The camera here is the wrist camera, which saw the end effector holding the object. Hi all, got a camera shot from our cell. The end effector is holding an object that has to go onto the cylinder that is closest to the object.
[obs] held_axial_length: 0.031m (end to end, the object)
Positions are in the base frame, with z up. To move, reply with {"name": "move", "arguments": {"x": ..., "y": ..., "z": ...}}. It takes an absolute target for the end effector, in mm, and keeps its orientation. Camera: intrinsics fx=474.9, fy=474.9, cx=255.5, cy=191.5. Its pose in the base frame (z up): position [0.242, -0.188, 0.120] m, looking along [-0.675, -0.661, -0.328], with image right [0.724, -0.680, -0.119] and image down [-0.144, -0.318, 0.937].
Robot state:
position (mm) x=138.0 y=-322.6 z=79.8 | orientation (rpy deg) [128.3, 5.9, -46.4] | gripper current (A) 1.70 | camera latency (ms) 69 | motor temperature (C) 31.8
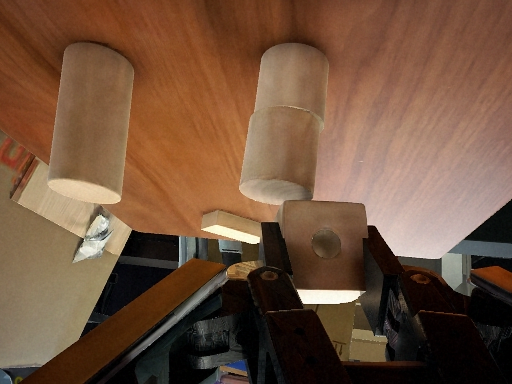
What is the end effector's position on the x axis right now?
138.0
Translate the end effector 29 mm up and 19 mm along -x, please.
{"name": "move", "arguments": {"x": 119.0, "y": -322.6, "z": 108.8}}
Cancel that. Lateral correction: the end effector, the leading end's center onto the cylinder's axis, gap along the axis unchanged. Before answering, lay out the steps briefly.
Now at x=138.0 y=-322.6 z=79.8
Move by x=-14.1 y=7.1 z=0.0
x: 138.0 - 14.1 = 123.9
y: -322.6 + 7.1 = -315.5
z: 79.8 + 0.0 = 79.8
So: {"name": "move", "arguments": {"x": 123.9, "y": -315.5, "z": 79.8}}
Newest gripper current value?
1.70 A
